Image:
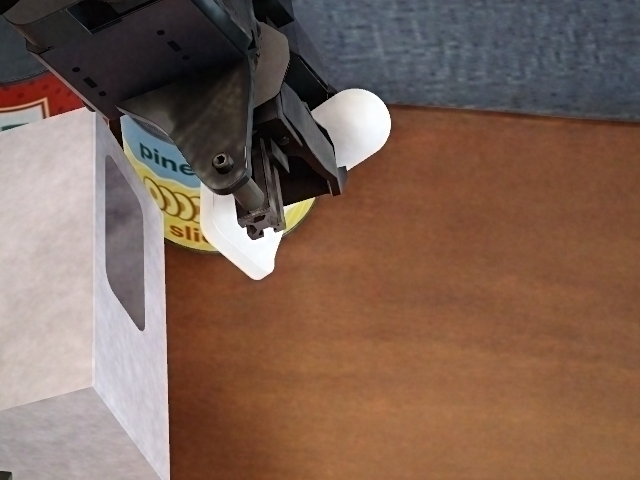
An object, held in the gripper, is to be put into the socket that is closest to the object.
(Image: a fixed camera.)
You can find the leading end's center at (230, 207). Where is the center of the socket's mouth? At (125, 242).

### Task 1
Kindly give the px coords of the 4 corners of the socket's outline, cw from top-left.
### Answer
(105, 146), (143, 206), (145, 339), (105, 281)
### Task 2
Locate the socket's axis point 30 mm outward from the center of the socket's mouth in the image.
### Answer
(224, 214)
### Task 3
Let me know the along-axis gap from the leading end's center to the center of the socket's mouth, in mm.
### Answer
29
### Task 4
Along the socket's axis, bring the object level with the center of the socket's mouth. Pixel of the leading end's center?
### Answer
(136, 233)
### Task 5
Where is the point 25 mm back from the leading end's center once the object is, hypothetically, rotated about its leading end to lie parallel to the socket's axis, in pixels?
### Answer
(313, 183)
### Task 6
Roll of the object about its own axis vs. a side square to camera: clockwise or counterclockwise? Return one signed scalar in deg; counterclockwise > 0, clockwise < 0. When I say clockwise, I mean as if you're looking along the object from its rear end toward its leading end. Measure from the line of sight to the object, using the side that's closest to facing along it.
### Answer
32
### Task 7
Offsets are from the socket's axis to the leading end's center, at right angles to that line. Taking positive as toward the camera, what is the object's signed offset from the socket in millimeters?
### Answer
-13 mm
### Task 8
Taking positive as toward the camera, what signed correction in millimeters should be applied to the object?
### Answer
+13 mm
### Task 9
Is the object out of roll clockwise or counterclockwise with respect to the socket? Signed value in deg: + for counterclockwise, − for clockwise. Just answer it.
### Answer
-9
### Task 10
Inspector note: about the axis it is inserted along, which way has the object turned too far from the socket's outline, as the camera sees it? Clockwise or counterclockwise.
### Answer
clockwise
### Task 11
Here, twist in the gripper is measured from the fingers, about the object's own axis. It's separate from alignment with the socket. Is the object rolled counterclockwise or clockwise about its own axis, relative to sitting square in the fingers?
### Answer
Clockwise
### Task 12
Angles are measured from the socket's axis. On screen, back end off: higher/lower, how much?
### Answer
Higher, 17°
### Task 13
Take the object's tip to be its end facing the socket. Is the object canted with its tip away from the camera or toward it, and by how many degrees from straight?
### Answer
Tip away from the camera, 13°
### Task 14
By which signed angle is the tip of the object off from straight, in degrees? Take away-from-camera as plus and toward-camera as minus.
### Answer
+13°
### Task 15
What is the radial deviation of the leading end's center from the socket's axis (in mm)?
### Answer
13
